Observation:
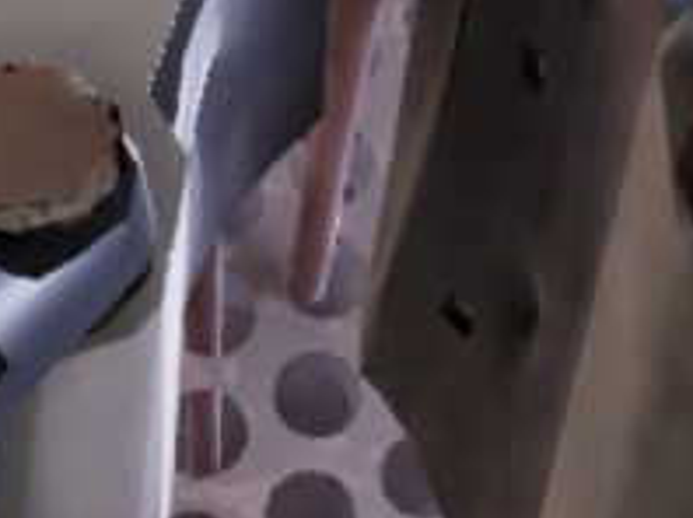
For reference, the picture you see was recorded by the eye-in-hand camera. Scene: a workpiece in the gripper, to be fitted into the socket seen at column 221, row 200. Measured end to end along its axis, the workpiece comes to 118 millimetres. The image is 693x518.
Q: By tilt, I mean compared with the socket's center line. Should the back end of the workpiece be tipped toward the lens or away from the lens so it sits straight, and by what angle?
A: Away from the lens, 6.8°

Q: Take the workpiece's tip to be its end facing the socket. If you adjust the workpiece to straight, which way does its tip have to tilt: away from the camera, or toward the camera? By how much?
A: Toward the camera, 6.8 degrees

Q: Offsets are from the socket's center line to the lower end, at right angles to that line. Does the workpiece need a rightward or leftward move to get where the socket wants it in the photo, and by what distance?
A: Leftward, 7.9 mm

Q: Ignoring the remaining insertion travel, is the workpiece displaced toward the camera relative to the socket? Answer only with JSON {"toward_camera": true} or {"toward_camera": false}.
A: {"toward_camera": true}
